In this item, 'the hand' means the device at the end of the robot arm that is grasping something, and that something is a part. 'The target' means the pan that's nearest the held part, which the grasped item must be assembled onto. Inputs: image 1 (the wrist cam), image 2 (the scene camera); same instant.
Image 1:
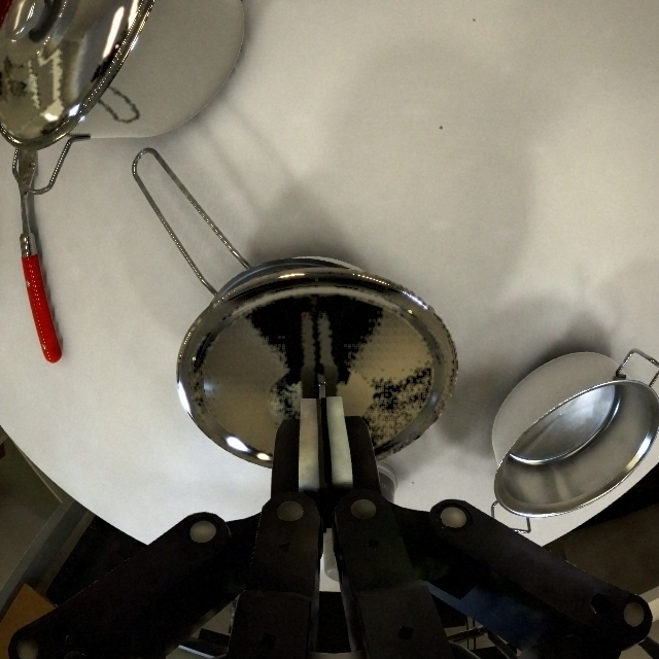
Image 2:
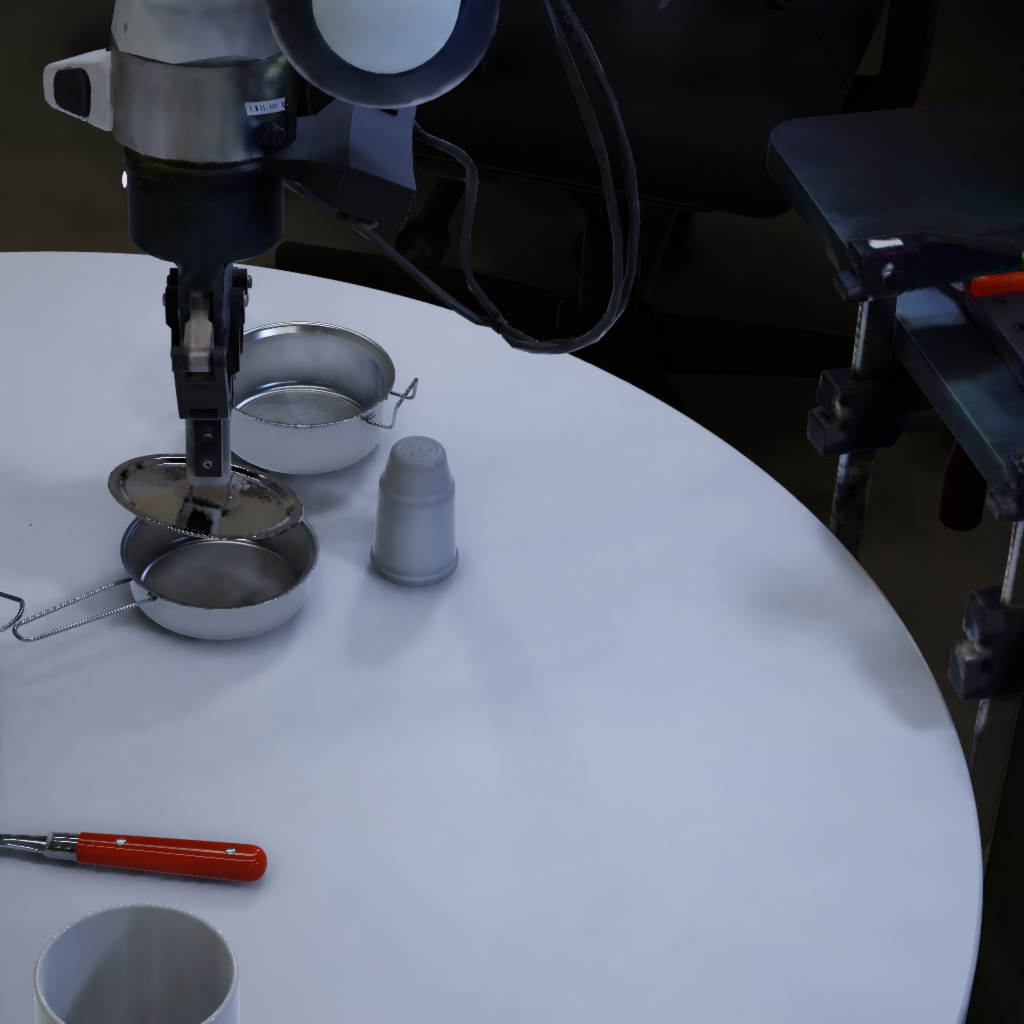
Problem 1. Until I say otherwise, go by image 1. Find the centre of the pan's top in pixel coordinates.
(306, 374)

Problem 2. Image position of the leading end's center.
(327, 396)

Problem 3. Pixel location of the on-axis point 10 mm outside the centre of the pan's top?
(300, 388)

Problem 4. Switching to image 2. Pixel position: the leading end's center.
(207, 497)

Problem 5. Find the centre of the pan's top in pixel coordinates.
(220, 547)

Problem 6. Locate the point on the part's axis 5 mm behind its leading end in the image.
(209, 488)

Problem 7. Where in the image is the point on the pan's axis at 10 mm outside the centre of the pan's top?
(220, 532)

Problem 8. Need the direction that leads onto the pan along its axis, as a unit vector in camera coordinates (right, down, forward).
[-0.05, 0.80, 0.59]

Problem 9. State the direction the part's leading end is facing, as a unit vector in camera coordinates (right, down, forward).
[-0.19, 0.90, 0.39]

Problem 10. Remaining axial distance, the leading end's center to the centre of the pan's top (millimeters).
21.8 mm

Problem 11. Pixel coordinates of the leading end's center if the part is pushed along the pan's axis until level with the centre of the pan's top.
(208, 532)

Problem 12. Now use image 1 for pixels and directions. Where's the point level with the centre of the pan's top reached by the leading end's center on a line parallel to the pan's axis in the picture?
(336, 363)

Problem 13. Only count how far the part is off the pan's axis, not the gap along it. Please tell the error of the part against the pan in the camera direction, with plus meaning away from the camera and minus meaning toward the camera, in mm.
-10.0 mm

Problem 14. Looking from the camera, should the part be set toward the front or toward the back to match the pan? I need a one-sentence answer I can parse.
It should be set toward the back.

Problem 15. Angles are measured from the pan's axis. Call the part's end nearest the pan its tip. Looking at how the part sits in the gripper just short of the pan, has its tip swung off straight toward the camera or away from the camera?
Its tip has swung 5° toward the camera.

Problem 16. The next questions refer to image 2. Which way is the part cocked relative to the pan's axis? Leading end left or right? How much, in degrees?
9° left

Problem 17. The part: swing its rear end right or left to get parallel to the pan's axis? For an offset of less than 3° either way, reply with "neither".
left
